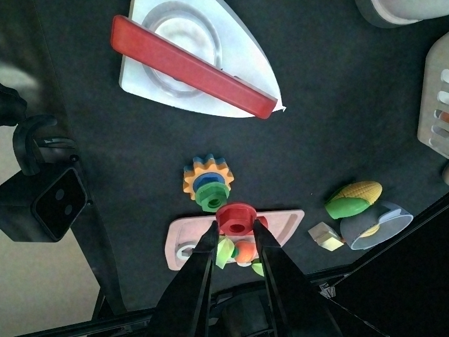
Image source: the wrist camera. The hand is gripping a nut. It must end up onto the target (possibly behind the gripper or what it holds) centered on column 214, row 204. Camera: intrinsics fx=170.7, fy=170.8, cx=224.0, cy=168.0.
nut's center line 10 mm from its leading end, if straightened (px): (239, 225)
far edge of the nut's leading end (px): (238, 225)
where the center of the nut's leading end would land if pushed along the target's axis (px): (229, 197)
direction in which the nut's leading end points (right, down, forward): [0.00, -0.66, 0.75]
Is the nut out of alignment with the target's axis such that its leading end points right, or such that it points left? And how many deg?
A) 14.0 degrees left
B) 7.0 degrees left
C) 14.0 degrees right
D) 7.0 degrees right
C
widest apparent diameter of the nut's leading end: 41 px
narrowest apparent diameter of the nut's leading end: 23 px
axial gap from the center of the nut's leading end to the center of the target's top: 19.8 mm
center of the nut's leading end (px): (235, 214)
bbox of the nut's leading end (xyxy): [215, 202, 256, 225]
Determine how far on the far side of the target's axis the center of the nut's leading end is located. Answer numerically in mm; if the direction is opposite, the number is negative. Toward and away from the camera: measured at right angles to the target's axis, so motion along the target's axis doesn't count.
-2.2
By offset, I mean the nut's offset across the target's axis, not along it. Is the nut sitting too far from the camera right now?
No
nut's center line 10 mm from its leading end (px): (236, 225)
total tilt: 14.0 degrees
